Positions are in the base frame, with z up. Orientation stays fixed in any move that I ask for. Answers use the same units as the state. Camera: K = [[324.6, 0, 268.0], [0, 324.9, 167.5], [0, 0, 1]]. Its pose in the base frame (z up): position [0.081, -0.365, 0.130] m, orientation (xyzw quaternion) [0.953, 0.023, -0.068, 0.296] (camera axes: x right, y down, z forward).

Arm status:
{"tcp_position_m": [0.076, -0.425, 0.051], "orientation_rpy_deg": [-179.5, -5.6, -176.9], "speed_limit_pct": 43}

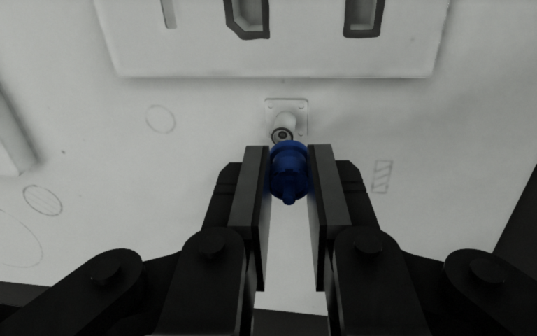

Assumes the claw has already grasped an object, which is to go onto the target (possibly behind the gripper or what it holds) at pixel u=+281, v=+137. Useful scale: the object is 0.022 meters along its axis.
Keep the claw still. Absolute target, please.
[0.076, -0.425, 0.051]

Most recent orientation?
[-179.5, -5.6, -176.9]
